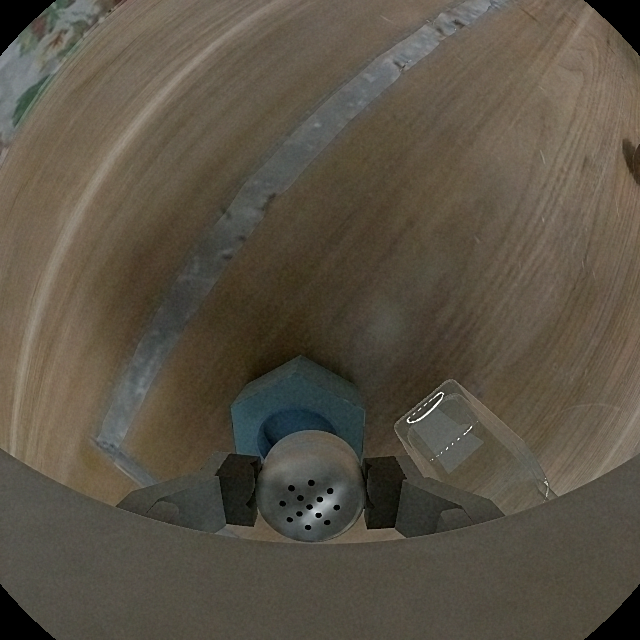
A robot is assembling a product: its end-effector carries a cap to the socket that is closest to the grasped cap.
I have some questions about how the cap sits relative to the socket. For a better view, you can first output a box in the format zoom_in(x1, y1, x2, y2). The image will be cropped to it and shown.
zoom_in(180, 340, 400, 560)
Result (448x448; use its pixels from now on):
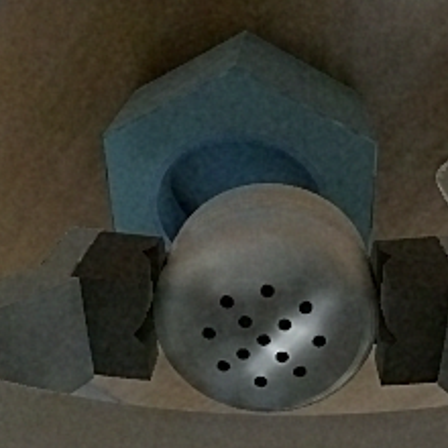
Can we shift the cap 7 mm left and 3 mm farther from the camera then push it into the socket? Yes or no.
No. Tilt the cap's rear end 16 degrees farther from the camera, pivoting on its leading end. Then make that move, and slide it straight in.
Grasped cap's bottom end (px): (269, 277)
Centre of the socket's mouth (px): (238, 211)
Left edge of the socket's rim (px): (156, 201)
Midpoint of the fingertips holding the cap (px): (268, 273)
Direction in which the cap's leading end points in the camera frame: [0.00, 0.16, 0.99]
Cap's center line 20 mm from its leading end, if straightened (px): (264, 363)
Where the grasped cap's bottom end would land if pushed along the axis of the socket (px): (272, 202)
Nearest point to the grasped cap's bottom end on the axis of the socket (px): (227, 287)
